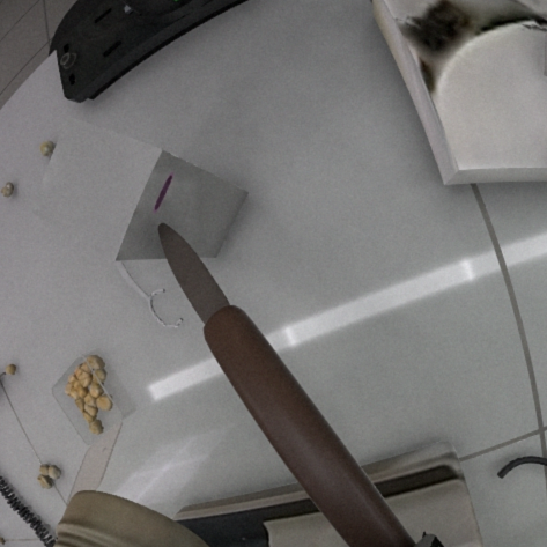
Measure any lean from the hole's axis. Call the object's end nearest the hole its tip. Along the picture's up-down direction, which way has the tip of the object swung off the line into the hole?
Upward
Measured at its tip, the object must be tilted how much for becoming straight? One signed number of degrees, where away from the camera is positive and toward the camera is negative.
-8°
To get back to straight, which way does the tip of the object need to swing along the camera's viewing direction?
Toward the camera
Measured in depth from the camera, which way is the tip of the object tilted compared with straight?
Away from the camera
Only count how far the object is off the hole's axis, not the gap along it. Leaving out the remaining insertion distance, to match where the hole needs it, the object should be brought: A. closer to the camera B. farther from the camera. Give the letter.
A
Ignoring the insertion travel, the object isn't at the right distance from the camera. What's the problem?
It's too far from the camera.
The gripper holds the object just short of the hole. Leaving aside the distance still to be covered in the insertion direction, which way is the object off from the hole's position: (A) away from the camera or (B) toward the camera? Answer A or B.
A
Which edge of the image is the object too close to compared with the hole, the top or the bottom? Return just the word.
bottom
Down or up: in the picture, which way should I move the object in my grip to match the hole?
up
